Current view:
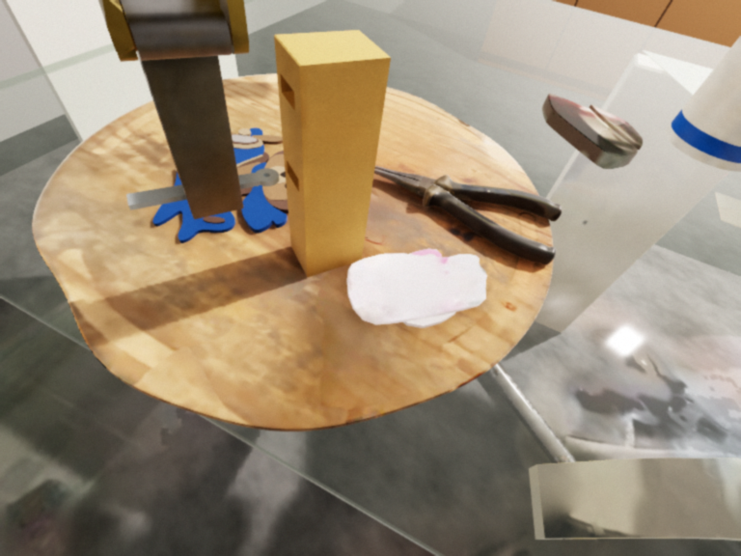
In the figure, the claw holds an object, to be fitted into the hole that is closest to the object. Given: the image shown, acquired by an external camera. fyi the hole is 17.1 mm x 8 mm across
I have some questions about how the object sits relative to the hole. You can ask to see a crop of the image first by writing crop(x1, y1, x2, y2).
crop(220, 110, 320, 210)
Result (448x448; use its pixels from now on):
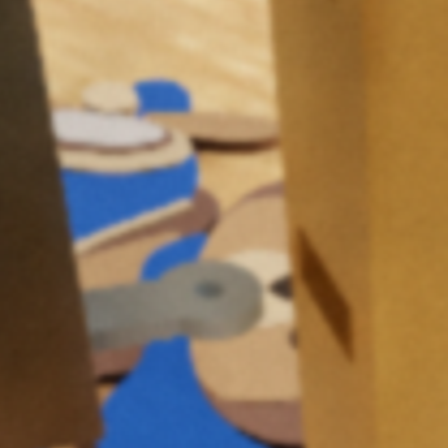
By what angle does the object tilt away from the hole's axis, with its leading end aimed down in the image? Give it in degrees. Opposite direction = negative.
1
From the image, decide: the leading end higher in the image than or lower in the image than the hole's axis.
Higher
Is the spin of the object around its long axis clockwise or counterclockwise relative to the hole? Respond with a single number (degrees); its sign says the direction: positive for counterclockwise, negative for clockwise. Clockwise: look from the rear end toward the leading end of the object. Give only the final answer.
2
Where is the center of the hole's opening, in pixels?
[325, 294]
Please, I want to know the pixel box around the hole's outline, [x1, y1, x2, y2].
[297, 221, 353, 367]
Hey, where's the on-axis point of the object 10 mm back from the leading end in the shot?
[172, 306]
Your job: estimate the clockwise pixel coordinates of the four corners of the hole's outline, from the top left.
[297, 221], [350, 309], [353, 367], [302, 280]
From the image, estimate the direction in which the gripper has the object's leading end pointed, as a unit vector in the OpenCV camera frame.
[0.88, -0.28, 0.39]
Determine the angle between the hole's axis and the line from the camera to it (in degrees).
76
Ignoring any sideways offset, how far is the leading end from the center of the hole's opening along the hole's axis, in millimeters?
7.3 mm
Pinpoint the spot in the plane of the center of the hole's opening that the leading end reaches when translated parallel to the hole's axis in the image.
[323, 277]
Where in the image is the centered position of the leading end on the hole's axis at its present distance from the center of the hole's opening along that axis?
[263, 306]
